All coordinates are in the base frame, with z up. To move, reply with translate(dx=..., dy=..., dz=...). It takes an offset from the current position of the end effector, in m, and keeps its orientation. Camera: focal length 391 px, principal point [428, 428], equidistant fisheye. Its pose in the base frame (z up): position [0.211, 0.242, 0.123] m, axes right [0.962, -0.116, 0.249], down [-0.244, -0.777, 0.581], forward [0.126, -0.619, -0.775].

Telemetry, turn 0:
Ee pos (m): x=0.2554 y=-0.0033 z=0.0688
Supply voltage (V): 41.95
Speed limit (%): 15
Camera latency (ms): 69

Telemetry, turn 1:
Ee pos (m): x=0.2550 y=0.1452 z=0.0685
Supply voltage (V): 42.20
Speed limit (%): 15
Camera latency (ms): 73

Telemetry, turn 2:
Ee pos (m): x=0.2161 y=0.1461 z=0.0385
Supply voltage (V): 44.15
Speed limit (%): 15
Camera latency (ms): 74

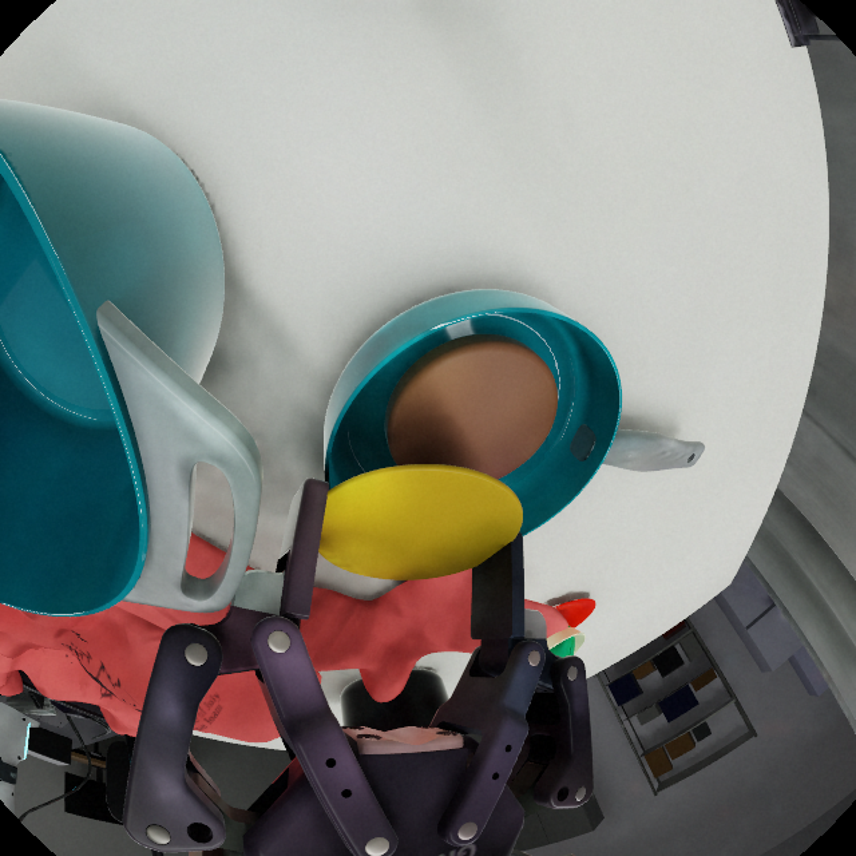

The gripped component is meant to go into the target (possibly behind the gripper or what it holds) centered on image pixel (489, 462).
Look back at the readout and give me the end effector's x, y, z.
x=0.2161 y=0.1461 z=0.0385
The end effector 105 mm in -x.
translate(dx=-0.1050, dy=0.0000, dz=0.0000)
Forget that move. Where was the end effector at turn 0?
x=0.2554 y=-0.0033 z=0.0688
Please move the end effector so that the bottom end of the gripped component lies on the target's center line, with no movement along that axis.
translate(dx=0.0316, dy=0.0018, dz=0.0000)
